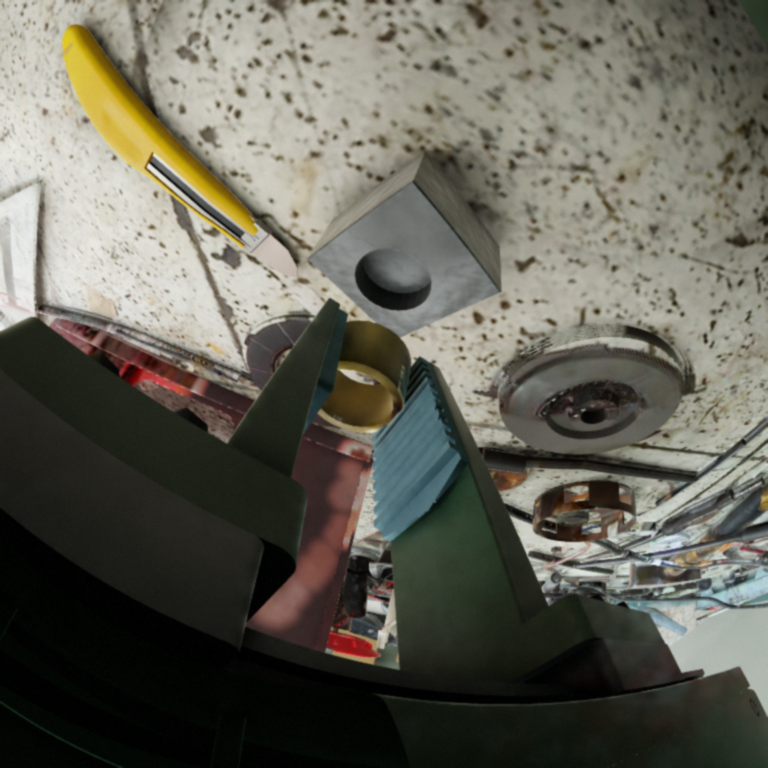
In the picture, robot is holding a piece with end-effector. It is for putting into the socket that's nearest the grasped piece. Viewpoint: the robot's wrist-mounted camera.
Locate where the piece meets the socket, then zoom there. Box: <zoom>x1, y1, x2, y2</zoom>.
<zoom>250, 240, 480, 470</zoom>
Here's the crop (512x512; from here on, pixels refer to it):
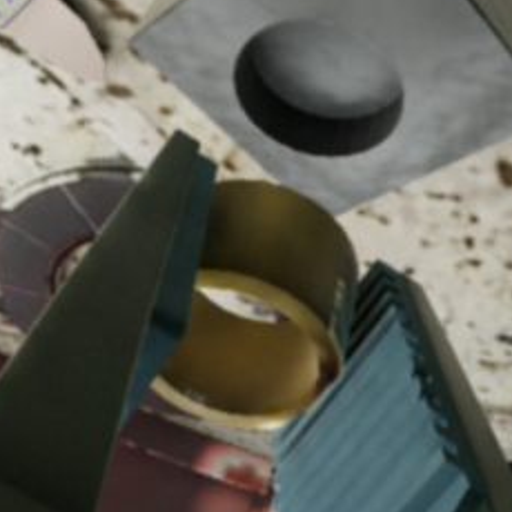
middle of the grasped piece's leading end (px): (259, 262)
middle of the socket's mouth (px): (318, 91)
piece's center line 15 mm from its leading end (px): (232, 344)
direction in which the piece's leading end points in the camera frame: [0.17, -0.68, 0.71]
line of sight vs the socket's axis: 38.5°
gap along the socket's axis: 36.6 mm
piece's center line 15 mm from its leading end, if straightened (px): (229, 357)
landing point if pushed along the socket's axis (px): (314, 92)
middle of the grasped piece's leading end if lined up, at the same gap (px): (263, 262)
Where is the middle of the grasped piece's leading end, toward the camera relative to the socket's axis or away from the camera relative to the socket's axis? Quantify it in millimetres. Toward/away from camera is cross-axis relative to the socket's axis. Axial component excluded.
away, 0.3 mm
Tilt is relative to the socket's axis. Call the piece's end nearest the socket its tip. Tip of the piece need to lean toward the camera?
Yes
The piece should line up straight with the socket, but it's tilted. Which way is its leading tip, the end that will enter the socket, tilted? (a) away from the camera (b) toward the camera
a
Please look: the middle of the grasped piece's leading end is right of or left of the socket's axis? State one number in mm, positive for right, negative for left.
-0.6
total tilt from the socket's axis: 9.5°
